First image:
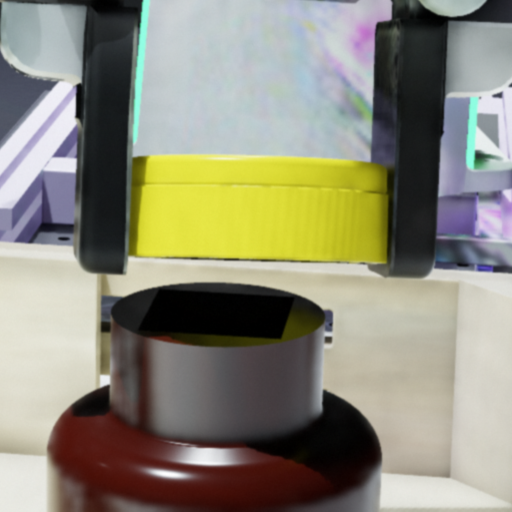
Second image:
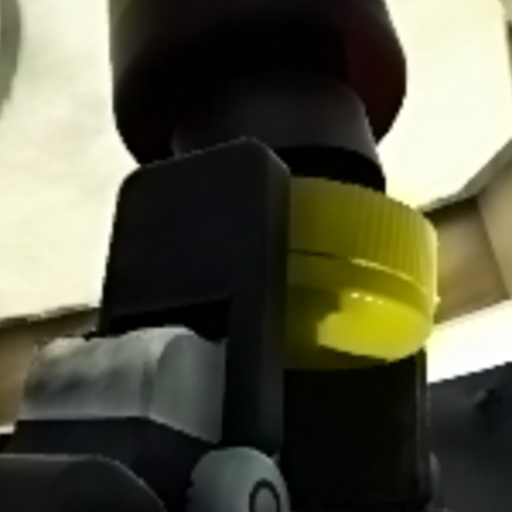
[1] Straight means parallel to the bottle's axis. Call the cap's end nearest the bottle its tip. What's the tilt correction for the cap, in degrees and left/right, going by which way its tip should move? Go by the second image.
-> 16° left
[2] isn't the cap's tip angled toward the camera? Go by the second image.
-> yes
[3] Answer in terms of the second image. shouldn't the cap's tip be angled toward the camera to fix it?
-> no
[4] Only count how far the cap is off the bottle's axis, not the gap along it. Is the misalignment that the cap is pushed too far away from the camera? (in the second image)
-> No
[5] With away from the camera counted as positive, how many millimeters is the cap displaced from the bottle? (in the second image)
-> -5.3 mm
